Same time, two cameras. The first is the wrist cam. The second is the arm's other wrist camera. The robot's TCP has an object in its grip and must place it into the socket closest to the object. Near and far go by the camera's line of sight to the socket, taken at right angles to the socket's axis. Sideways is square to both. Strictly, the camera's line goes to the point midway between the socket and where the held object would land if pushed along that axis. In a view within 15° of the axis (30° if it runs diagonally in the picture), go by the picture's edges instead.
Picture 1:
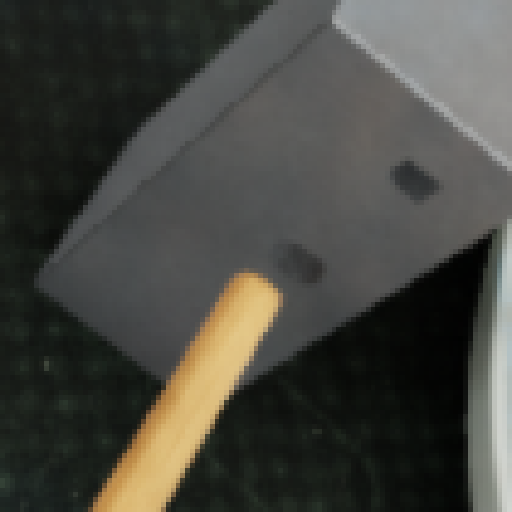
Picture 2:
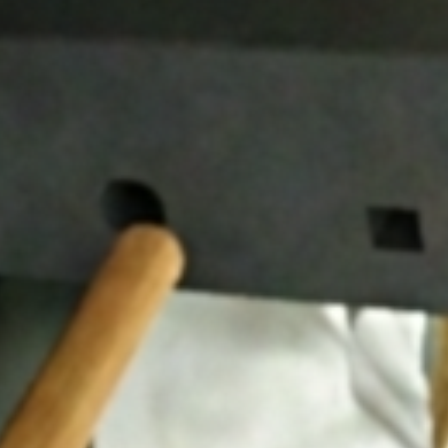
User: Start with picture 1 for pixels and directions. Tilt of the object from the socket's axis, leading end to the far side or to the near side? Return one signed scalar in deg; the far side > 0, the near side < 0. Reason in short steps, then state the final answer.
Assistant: If it were straight, the object would be seen about 58° from end-on
It's seen about 58° from end-on
Its tail end leans 58 - 58 = 0°
=> 0

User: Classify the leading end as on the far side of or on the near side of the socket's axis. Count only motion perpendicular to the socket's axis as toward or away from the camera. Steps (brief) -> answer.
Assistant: Picture 1: leading end at (259,286), socket at (297,263)
Picture 2: leading end at (154,245), socket at (131,208)
Let g be the gap along the axis, d the offset away from picture 1's camera, and s the offset to the right in picture 1
s ≈ -2.1 mm
In picture 1 it looks 3.9 mm out along the axis: 0.84 g + 0.54 d = 3.9
In picture 2 it looks 3.1 mm across the axis (right is positive): -0.66 d + 0.75 s = 3.1
Solving: g = 9.2 mm, d = -7.1 mm
=> Near side

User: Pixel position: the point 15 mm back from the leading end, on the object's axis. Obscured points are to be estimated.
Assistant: (191,401)

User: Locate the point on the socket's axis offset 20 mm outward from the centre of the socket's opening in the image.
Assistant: (209,408)

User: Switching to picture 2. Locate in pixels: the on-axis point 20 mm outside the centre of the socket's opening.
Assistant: (40,358)

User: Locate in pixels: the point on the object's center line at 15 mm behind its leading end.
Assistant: (85,366)

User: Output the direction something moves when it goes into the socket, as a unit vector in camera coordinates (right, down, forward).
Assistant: [0.40, -0.51, 0.77]

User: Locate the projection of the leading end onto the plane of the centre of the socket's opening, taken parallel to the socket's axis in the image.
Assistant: (193,179)

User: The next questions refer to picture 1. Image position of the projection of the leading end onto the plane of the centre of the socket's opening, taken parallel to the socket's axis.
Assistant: (299,220)
